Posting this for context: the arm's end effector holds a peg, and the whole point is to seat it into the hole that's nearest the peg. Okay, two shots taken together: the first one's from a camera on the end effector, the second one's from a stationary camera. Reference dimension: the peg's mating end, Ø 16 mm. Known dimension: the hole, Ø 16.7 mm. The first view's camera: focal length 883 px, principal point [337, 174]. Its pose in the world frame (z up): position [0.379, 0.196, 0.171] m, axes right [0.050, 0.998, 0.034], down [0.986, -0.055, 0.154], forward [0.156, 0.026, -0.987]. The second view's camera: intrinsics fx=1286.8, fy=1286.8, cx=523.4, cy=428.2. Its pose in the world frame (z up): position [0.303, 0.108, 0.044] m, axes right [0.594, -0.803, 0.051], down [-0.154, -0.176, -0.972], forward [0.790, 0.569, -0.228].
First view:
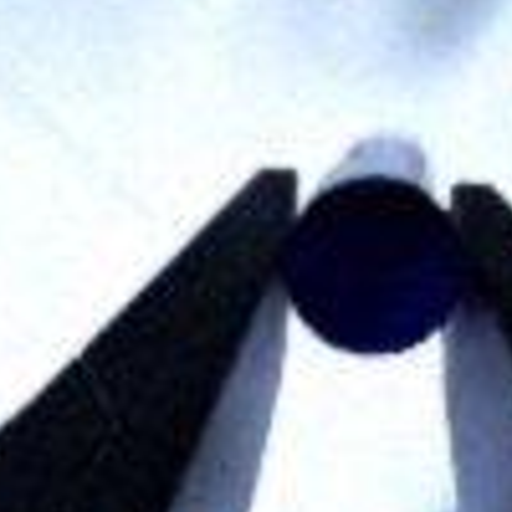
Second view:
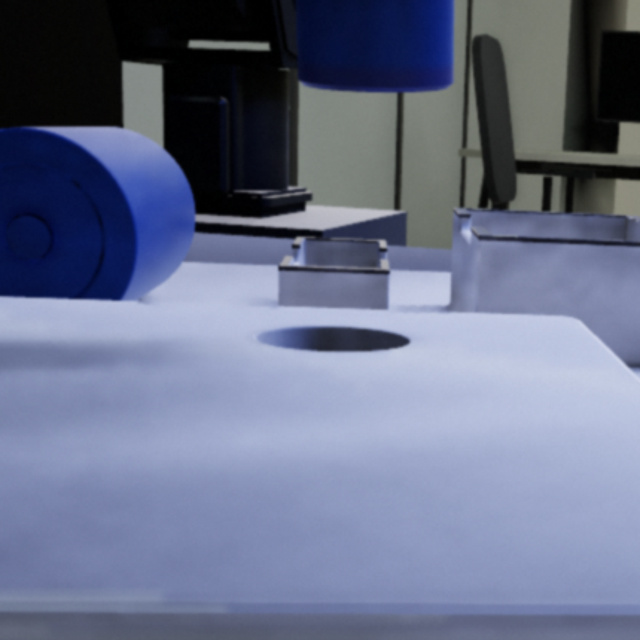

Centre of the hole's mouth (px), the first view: [387, 178]
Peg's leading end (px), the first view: [365, 211]
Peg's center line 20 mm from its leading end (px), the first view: [367, 227]
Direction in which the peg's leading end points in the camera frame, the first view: [0.02, -0.05, 1.00]
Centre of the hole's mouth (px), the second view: [333, 337]
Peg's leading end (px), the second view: [376, 85]
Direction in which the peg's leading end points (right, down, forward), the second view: [-0.03, 0.94, 0.34]
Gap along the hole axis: 27.2 mm
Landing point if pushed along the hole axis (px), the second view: [370, 344]
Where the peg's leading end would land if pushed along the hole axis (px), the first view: [355, 180]

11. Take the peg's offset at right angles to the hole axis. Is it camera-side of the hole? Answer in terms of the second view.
Yes.

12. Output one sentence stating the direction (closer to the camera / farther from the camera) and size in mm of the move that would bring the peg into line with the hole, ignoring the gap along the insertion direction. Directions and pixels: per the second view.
Move it 3.8 mm farther from the camera.

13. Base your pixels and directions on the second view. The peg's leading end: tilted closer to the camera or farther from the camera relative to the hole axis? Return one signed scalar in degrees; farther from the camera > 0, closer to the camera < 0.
6

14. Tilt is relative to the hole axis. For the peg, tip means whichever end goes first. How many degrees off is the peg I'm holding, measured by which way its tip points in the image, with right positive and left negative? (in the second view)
2°

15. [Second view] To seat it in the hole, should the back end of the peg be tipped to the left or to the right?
right
